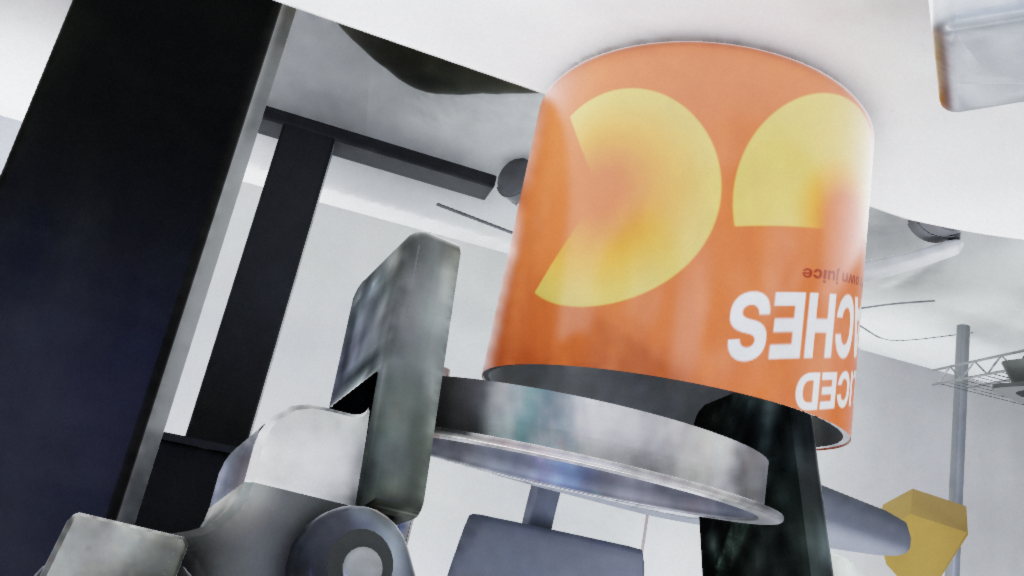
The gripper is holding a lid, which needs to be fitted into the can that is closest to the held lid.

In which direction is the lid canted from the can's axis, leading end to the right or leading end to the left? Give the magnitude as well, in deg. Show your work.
Leading end at [572, 427]
10 mm back along its center line: [560, 490]
If it were straight, that would be at [561, 490]
The difference has a component of 1.0 px to the left
At about 6.4 px/mm, that's 1.0 / 6.4 = 0.2 mm
Its rear end leans asin(0.2 / 10) = 1° that way, so its leading end points to the right
Answer: 1° right
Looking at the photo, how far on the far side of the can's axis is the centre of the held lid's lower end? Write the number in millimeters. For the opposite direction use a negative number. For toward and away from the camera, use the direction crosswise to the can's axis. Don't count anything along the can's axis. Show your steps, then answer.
Leading end at [572, 427], can at [656, 409]
Gap along the axis ≈ 7.8 mm
Pushed straight in, it lands at [581, 380]
Its miss has a component of 14.8 px nearer to the camera
Scale that way ≈ 1.02 px/mm
Offset = 14.8 / 1.02 = 14.5 mm
Answer: -14.5
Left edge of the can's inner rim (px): [489, 378]
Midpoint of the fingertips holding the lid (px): [600, 312]
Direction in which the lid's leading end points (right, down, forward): [0.21, -0.93, 0.29]
